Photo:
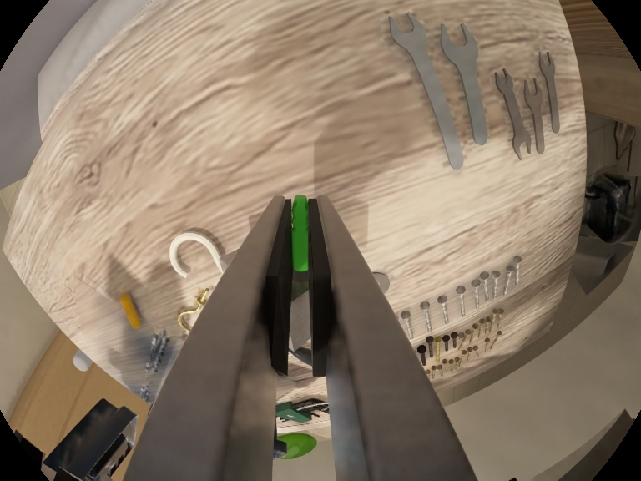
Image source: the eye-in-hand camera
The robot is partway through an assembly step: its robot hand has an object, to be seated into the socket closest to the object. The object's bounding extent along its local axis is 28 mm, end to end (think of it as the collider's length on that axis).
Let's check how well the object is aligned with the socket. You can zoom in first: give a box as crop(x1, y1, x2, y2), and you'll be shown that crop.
crop(260, 180, 370, 290)
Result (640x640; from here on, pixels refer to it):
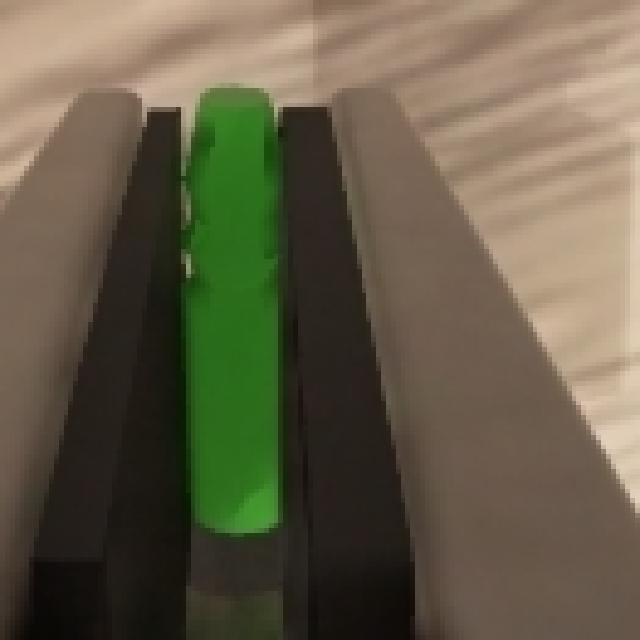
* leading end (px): (240, 503)
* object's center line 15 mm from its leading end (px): (236, 301)
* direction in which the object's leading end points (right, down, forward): [-0.03, 0.87, 0.50]
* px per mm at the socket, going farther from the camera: 9.0
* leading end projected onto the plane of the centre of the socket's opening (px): (245, 554)
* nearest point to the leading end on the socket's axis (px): (234, 505)
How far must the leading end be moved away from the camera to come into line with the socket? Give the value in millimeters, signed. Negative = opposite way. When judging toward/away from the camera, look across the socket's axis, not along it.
0
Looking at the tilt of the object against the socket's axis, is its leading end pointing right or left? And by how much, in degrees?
4° left
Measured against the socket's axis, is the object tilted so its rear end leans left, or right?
right
